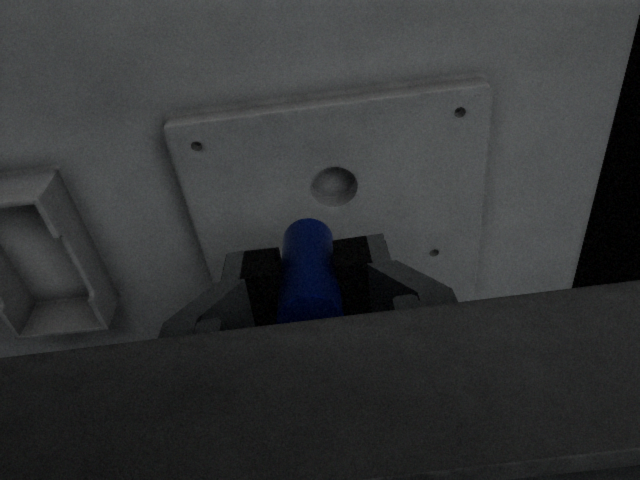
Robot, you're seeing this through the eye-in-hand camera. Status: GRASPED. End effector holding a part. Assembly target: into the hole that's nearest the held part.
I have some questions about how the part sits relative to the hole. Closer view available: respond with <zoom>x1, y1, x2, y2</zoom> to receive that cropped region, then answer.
<zoom>130, 90, 500, 460</zoom>
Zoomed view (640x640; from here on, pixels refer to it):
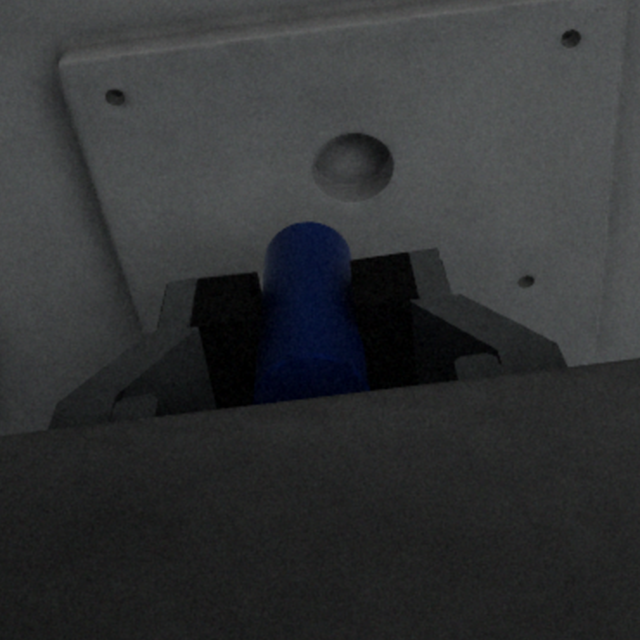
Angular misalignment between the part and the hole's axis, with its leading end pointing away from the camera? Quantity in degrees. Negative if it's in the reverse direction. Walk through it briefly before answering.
If it were straight, the part would be seen about 39° from end-on
It's seen about 24° from end-on
Its tail end leans 39 - 24 = 15° closer to the camera, so its leading end points farther from the camera
=> 15
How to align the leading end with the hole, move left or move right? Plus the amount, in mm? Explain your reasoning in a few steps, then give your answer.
Leading end at (308, 261), hole at (352, 169)
Gap along the axis ≈ 30.9 mm
Pushed straight in, it lands at (303, 170)
Its miss has a component of 49.5 px left
Scale that way ≈ 4.71 px/mm
Offset = 49.5 / 4.71 = 10.5 mm
=> 10.5 mm right
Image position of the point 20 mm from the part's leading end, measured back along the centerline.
(309, 310)
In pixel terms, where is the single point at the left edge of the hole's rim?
(312, 173)
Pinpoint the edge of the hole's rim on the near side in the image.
(350, 134)
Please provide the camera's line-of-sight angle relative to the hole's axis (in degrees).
33
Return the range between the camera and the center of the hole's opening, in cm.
19.7 cm
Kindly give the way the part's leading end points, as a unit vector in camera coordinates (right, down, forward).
[-0.03, -0.40, 0.91]
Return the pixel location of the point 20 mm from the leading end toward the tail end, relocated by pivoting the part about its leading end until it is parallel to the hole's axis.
(312, 335)
